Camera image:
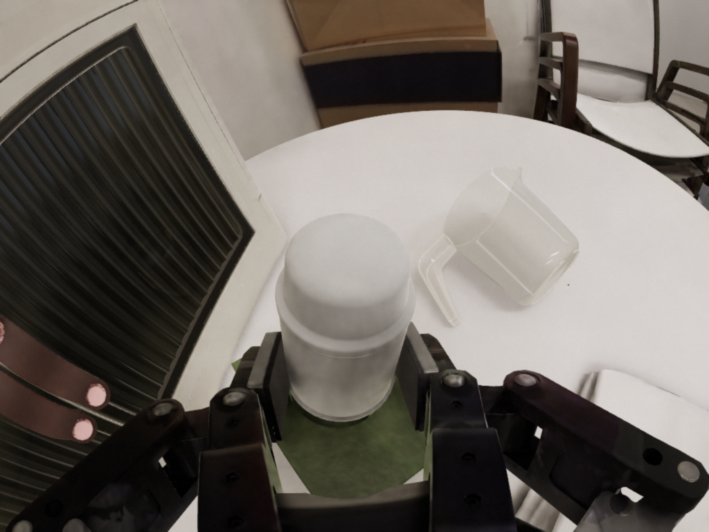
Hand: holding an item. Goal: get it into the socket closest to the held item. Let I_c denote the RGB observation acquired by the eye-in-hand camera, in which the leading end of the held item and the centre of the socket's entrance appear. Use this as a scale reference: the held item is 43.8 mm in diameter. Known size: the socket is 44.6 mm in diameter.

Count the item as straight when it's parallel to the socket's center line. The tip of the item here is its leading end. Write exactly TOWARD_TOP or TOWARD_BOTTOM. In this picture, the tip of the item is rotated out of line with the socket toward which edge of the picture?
TOWARD_BOTTOM
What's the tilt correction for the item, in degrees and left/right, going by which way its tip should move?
2° left
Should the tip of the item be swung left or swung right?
It should be swung left.
